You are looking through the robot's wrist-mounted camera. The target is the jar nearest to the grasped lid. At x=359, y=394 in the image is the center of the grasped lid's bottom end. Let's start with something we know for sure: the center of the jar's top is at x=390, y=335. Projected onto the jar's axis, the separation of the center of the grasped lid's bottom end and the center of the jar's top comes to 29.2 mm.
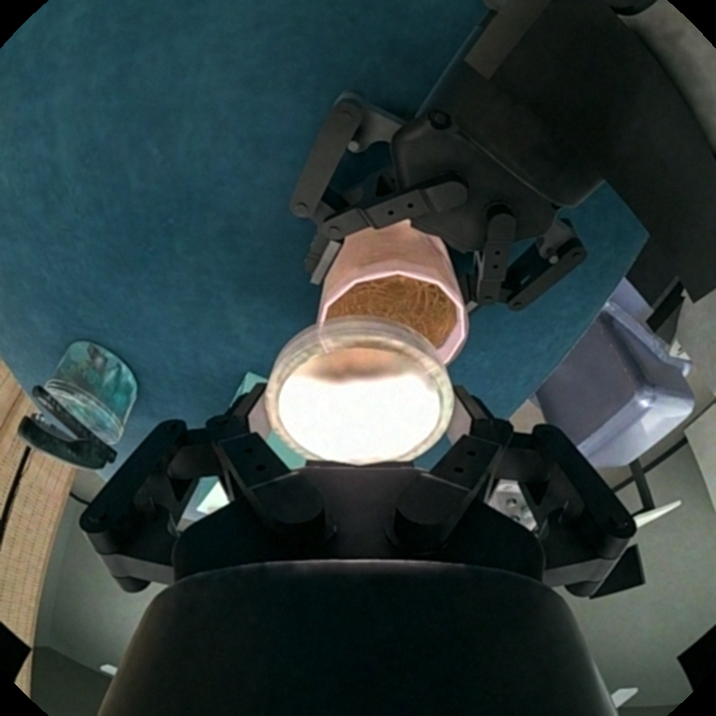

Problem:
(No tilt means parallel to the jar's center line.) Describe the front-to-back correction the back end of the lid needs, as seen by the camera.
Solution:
Leaning away from the camera

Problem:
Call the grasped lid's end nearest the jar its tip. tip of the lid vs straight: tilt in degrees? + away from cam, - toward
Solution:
+11°

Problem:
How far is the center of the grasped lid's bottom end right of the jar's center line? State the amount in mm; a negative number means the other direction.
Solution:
-16

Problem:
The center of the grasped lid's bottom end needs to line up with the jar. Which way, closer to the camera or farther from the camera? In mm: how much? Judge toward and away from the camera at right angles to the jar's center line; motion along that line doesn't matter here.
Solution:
9 mm closer

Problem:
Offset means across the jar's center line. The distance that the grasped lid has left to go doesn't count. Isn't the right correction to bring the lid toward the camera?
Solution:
Yes
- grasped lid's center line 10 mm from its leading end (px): x=359, y=409
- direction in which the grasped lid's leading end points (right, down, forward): [0.01, -0.58, 0.81]
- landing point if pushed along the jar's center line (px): x=359, y=349
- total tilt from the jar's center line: 11°
